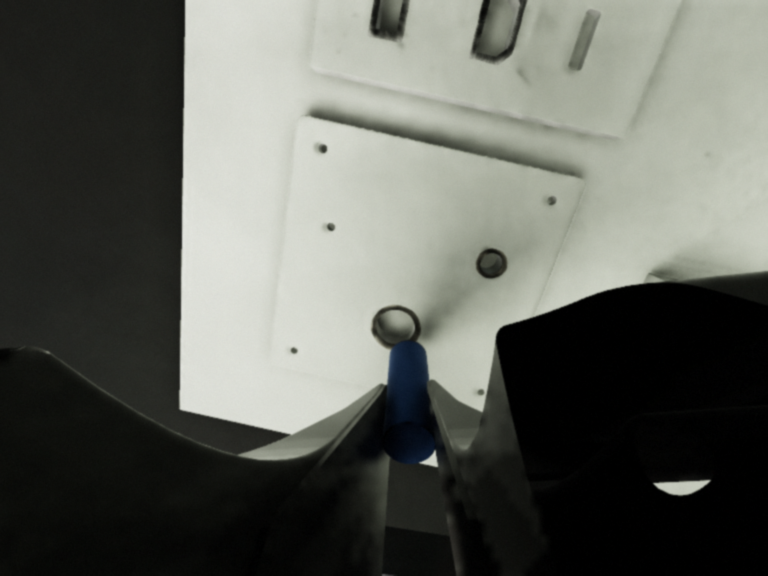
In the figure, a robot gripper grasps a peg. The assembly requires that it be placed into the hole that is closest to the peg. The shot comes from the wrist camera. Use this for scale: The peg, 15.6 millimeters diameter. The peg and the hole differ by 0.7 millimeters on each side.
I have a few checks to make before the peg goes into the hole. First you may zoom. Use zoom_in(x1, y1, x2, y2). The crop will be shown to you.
zoom_in(300, 290, 510, 500)
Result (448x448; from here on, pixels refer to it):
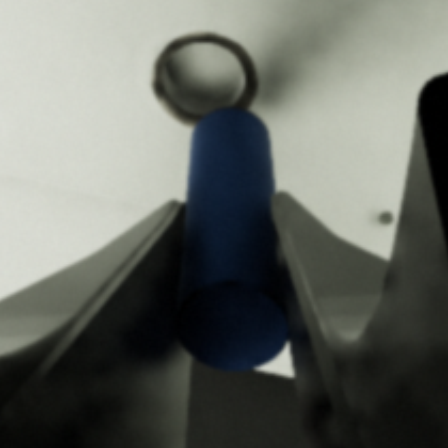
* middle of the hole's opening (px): (203, 80)
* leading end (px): (230, 140)
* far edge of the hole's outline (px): (202, 117)
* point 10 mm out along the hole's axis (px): (201, 102)
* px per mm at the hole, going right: 4.8
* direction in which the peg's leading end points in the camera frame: [0.06, -0.34, 0.94]
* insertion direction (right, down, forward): [0.07, -0.33, 0.94]
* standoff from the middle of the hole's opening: 12 mm
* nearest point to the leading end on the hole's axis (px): (201, 106)
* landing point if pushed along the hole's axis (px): (230, 113)
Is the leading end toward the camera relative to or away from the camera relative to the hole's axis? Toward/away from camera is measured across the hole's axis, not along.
away
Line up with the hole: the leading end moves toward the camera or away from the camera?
toward
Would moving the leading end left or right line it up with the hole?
left
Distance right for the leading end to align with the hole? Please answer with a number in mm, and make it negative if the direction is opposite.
-6
